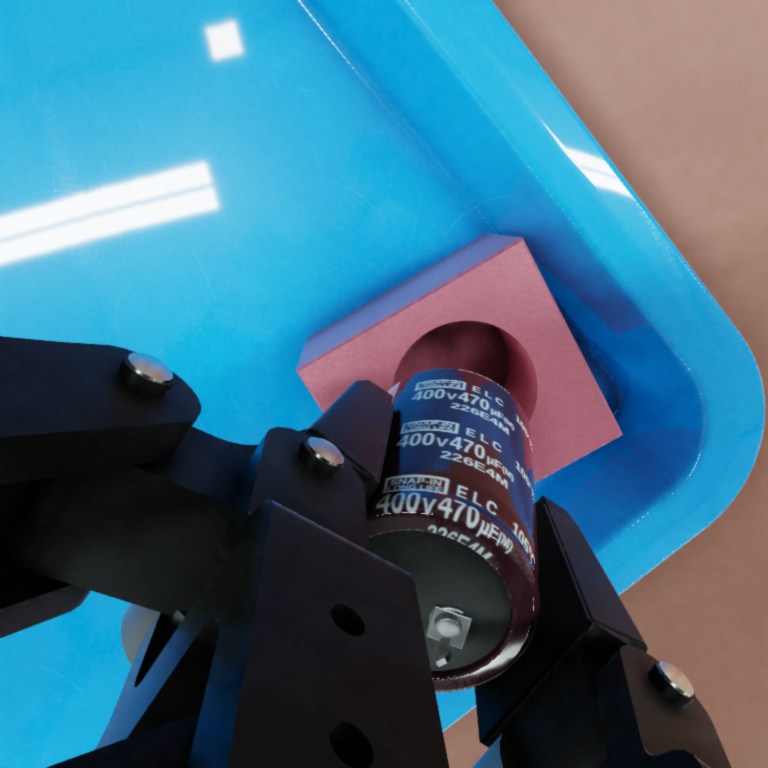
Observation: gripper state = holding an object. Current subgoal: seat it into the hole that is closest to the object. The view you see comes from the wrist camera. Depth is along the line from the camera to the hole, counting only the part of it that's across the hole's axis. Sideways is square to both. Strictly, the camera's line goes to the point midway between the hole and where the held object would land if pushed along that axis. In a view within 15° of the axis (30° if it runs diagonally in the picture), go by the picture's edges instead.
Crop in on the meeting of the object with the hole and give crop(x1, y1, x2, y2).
crop(240, 220, 680, 660)
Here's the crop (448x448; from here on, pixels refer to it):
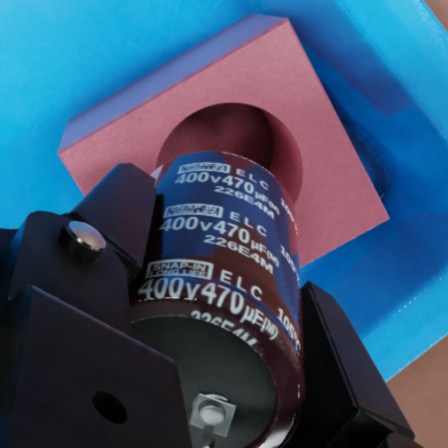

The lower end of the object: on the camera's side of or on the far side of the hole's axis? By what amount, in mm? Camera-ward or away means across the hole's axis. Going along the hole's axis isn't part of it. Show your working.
Leading end at (213,225), hole at (229,176)
Gap along the axis ≈ 19.5 mm
Pushed straight in, it lands at (200,196)
Its miss has a component of 3.5 px away from the camera
Scale that way ≈ 4.37 px/mm
Offset = 3.5 / 4.37 = 0.8 mm
=> Far side, 0.8 mm

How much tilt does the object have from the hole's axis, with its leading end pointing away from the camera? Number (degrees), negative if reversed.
-2

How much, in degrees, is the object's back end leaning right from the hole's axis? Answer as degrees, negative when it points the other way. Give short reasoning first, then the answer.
Leading end at (213,225)
30 mm back along its center line: (195,319)
If it were straight, that would be at (242,291)
The difference has a component of 55.8 px left
At about 6.64 px/mm, that's 55.8 / 6.64 = 8.4 mm
Its back end leans asin(8.4 / 30) = 16° that way, so its leading end points right
=> -16

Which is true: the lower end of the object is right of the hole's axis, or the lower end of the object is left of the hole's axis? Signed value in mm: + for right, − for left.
-7.6

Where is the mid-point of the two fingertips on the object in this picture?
(195,279)

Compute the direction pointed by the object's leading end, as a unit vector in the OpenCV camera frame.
[0.18, -0.40, 0.90]

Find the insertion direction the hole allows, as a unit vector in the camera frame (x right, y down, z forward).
[-0.05, -0.24, 0.97]
